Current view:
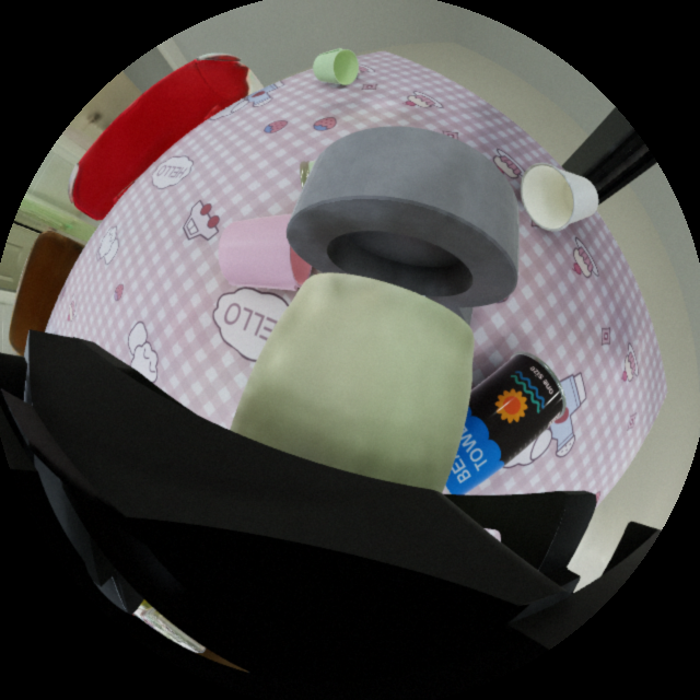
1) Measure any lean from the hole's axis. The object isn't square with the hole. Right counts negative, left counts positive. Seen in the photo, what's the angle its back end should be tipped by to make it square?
-5°
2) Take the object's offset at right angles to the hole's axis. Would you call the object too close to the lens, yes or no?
Yes
